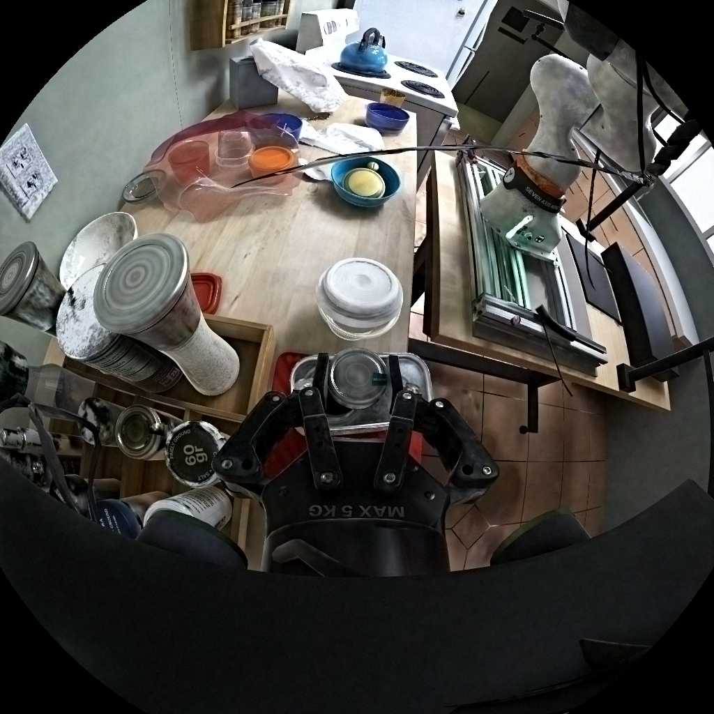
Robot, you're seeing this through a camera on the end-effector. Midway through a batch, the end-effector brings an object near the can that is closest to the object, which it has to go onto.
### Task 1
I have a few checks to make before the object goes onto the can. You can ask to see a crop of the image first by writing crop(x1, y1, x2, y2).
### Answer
crop(260, 320, 410, 470)
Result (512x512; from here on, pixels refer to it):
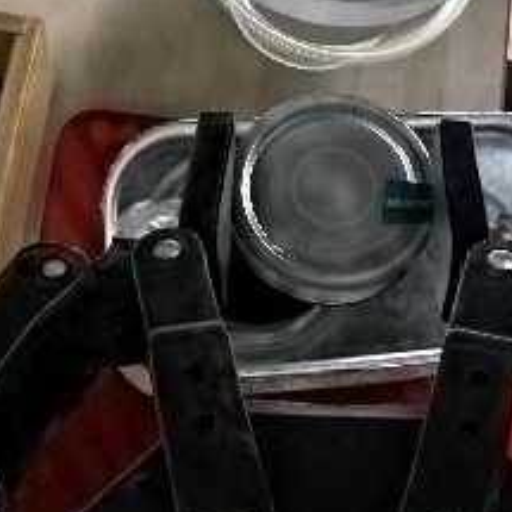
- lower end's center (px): x=329, y=209
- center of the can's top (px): x=257, y=237
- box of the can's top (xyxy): [168, 151, 344, 325]
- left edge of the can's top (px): x=167, y=232
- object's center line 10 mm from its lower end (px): x=333, y=192
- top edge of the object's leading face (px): x=328, y=119
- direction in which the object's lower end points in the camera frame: [-0.09, 0.43, 0.90]
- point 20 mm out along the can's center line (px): x=272, y=216
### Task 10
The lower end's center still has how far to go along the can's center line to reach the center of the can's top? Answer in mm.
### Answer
Hard to tell from nearly end-on: about 1 to 23 mm. A look from the side would settle it.
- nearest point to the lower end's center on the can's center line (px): x=261, y=231
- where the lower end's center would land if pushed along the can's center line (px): x=323, y=215
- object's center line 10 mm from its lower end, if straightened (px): x=339, y=198
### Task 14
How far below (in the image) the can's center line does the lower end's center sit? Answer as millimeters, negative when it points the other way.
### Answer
-5.5
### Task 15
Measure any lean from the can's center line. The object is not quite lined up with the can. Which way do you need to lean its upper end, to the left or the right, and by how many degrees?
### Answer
To the right, 7°
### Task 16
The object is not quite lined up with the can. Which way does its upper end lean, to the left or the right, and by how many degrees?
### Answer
To the left, 7°
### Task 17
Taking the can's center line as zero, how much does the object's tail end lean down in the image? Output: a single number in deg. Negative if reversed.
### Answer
-7
